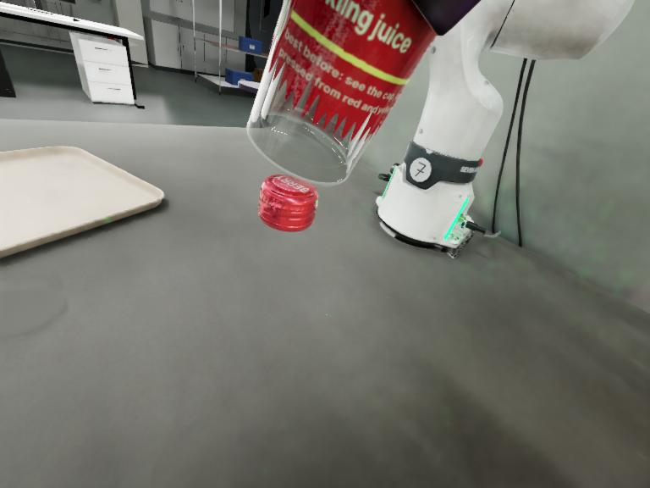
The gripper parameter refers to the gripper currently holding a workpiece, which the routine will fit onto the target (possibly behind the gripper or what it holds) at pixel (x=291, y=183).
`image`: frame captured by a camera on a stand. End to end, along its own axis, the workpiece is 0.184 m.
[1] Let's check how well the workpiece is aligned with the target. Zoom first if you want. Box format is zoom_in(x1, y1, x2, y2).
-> zoom_in(120, 0, 450, 330)
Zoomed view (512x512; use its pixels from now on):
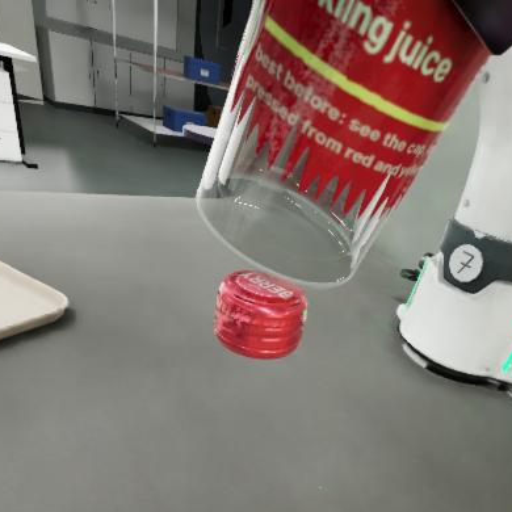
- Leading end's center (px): (277, 238)
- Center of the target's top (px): (265, 284)
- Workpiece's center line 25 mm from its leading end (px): (310, 166)
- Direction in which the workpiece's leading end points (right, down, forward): [-0.44, 0.59, 0.68]
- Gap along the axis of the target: 10.1 mm
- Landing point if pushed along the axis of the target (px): (272, 268)
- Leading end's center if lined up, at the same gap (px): (270, 252)
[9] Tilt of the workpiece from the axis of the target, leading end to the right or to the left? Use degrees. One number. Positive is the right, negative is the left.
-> -13
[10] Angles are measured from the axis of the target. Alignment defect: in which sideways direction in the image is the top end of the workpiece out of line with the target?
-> Right
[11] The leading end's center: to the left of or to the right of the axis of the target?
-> Right
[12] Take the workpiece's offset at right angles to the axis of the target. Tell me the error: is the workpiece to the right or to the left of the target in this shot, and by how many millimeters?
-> To the right, 1.2 millimeters
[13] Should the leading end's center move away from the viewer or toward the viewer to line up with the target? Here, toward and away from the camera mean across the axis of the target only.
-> Toward
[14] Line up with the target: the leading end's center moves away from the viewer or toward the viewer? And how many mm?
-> 14.3 mm toward
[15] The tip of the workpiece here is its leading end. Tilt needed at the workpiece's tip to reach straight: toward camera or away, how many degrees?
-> Toward, 14°
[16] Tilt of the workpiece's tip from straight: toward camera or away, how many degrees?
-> Away, 14°
